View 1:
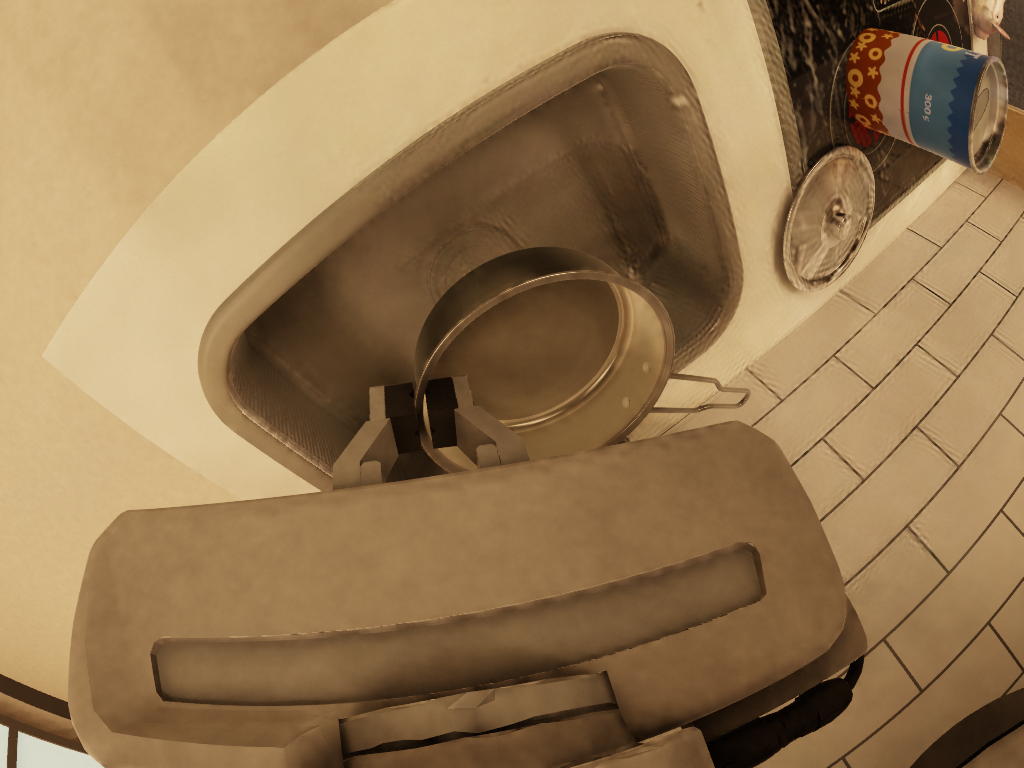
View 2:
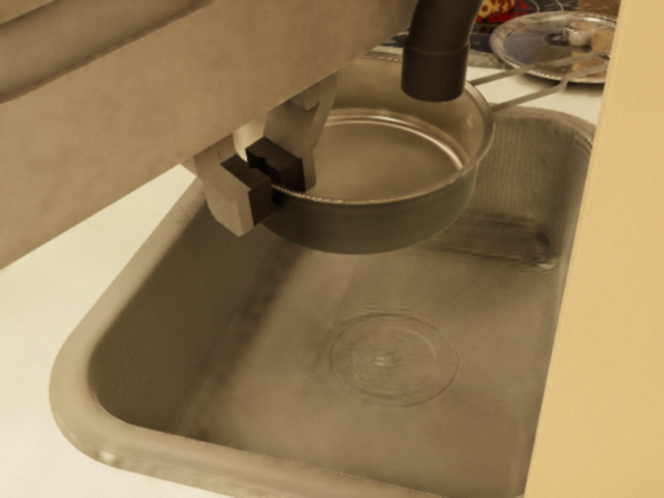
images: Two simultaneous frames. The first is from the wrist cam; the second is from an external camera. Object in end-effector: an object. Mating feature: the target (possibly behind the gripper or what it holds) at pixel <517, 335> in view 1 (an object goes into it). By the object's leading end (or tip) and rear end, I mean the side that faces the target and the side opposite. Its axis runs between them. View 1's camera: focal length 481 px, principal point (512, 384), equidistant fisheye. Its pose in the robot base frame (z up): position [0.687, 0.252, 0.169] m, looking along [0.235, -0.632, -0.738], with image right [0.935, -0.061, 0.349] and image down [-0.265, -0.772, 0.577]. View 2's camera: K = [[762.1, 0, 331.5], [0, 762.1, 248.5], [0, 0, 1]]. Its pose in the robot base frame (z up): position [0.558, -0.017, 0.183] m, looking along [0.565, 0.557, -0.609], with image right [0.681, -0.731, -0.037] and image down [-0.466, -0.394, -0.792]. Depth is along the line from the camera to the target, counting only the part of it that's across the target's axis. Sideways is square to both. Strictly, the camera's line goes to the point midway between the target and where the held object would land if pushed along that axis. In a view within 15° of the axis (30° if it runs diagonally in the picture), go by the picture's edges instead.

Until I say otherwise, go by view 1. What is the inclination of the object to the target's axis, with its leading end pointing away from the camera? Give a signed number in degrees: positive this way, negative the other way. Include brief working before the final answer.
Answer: Leading end at (526, 345)
20 mm back along its center line: (544, 379)
If it were straight, that would be at (547, 375)
The difference has a component of 1.7 px further from the camera
At about 2.04 px/mm, that's 1.7 / 2.04 = 0.8 mm
Its rear end leans asin(0.8 / 20) = 2° that way, so its leading end points nearer to the camera
Answer: -2

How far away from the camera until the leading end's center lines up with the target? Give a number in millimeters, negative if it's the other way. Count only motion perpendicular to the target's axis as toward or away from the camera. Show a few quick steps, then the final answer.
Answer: View 1: leading end at (526, 345), target at (517, 335)
View 2: leading end at (356, 182), target at (381, 232)
Let g be the gap along the axis, d the offset away from view 1's camera, and s the offset to the right in view 1
s ≈ 0.3 mm
In view 1 it looks 5.4 mm out along the axis: 0.61 g + 0.79 d = 5.4
In view 2 it looks 19.0 mm out along the axis: 0.81 g - 0.14 d + 0.58 s = 19.0
Solving: g = 21.5 mm, d = -9.8 mm
Answer: 9.8

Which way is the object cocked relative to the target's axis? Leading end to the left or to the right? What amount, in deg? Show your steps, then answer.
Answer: Leading end at (526, 345)
20 mm back along its center line: (544, 379)
If it were straight, that would be at (547, 375)
The difference has a component of 4.7 px to the left
At about 2.83 px/mm, that's 4.7 / 2.83 = 1.7 mm
Its rear end leans asin(1.7 / 20) = 5° that way, so its leading end points to the right
Answer: right, 5°
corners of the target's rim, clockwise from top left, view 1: (190, 378), (658, 36), (741, 314), (424, 538)
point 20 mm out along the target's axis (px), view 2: (382, 189)
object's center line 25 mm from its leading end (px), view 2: (356, 126)
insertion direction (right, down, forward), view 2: [0.04, 0.79, 0.61]
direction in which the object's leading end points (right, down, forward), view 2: [0.02, 0.73, 0.68]
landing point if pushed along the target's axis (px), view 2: (357, 228)
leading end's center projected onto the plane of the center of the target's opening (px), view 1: (507, 319)
